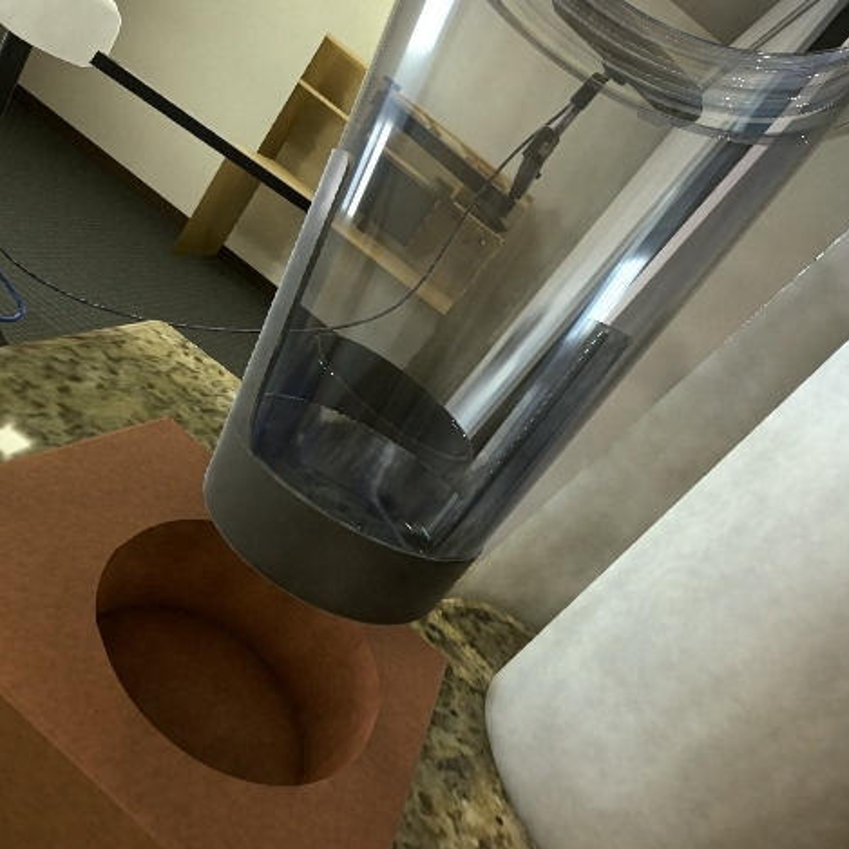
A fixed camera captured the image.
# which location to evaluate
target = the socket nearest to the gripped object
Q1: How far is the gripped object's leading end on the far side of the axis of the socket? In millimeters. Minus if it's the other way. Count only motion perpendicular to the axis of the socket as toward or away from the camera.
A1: 12.8

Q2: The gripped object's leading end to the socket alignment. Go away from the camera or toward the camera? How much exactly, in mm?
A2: toward, 12.8 mm

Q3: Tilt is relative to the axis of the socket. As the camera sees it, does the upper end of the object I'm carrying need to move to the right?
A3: Yes

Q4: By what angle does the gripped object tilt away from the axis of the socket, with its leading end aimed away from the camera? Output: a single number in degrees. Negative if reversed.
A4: -2.9

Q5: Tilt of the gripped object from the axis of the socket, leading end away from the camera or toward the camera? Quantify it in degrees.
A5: toward, 2.9 deg

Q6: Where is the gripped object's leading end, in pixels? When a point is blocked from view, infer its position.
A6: (323, 536)

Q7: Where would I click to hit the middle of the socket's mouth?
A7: (254, 631)

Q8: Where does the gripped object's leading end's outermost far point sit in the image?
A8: (355, 499)

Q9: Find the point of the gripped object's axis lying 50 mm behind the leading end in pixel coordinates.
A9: (418, 375)

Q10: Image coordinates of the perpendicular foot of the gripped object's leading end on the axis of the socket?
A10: (311, 561)

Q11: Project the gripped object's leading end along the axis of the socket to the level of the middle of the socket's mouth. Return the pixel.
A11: (269, 602)

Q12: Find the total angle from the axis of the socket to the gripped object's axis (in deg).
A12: 8.2 deg
